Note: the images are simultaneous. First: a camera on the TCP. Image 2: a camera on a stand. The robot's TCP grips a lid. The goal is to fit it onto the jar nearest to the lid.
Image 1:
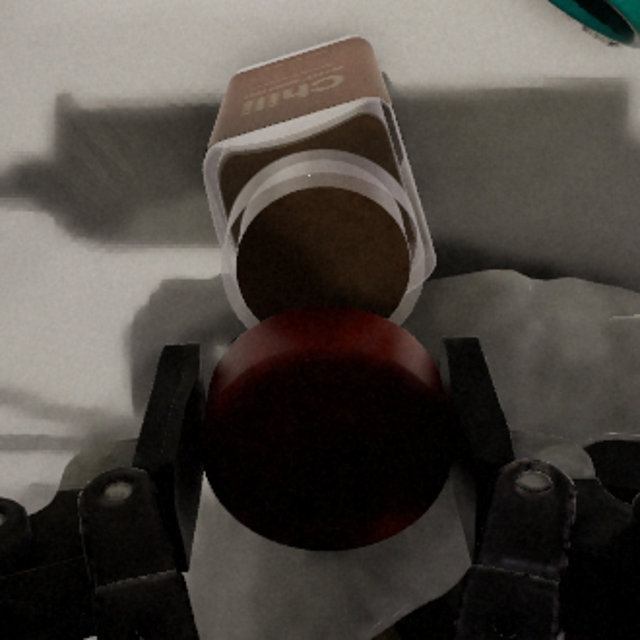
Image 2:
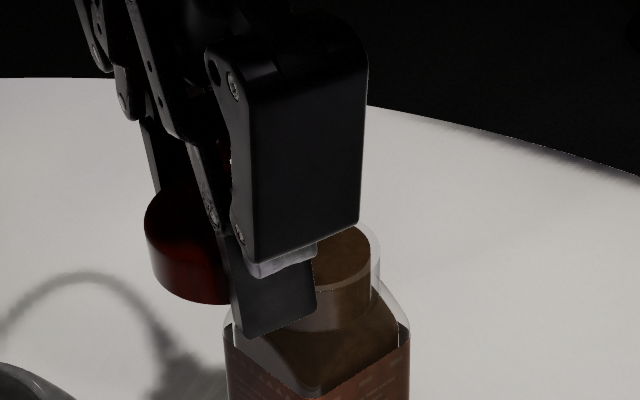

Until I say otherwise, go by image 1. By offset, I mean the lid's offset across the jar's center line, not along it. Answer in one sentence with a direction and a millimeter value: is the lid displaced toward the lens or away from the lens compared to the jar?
It is displaced 24.6 mm away from the lens.
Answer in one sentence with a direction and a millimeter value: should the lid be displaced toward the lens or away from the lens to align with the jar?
It should be displaced 24.6 mm toward the lens.
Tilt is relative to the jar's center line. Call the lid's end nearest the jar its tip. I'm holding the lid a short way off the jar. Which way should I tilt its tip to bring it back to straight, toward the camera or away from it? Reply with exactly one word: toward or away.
away
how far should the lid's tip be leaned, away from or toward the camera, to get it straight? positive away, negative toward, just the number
+4°
